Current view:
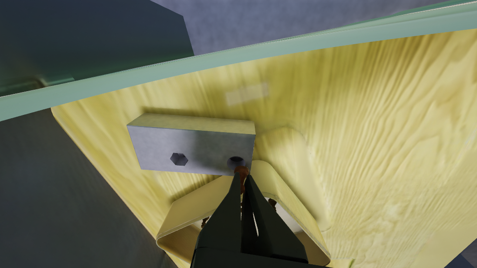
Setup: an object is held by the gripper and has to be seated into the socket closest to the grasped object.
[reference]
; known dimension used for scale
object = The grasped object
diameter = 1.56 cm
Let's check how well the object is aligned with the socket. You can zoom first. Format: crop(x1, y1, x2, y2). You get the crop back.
crop(190, 120, 290, 220)
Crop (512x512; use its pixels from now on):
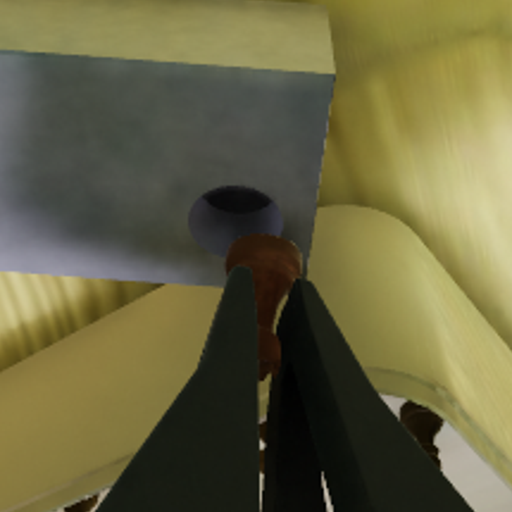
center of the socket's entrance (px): (235, 223)
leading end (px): (264, 255)
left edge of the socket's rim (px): (187, 221)
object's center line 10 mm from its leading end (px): (260, 298)
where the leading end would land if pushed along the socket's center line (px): (264, 238)
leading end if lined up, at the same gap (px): (234, 239)
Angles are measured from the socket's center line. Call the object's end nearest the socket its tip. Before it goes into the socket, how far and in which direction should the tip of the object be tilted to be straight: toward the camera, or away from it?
12° away from the camera
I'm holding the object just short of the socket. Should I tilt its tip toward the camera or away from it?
Away from the camera.
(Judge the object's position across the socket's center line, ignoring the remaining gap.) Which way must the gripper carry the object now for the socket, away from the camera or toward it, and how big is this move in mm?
Toward the camera, 4 mm.
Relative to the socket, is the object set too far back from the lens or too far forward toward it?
Too far back from the lens, 4 mm.
